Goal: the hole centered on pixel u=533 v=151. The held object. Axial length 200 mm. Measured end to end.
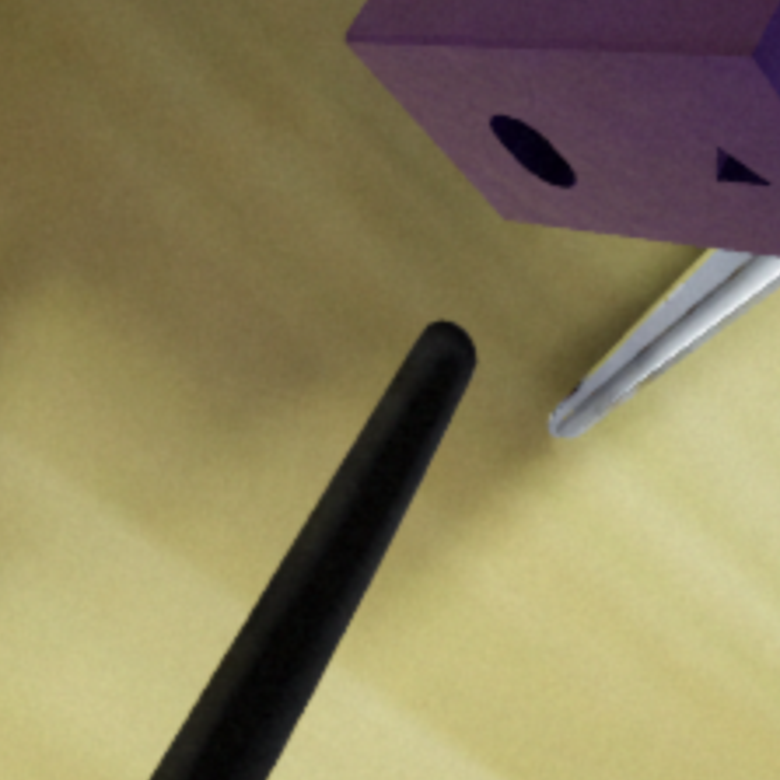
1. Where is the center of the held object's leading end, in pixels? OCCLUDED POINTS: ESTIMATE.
(460, 329)
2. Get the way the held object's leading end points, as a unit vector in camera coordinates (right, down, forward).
[0.47, -0.81, 0.36]
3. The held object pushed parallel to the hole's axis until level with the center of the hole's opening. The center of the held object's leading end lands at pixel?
(576, 126)
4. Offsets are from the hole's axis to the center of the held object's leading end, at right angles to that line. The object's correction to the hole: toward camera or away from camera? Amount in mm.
Away from camera, 6.4 mm.
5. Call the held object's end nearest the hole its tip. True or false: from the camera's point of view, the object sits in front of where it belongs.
True
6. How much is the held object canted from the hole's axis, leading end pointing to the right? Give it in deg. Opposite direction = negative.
-0.3
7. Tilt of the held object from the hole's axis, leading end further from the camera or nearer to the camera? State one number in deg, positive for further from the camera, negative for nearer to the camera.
-0.3
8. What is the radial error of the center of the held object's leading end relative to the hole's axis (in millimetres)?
6.6 mm
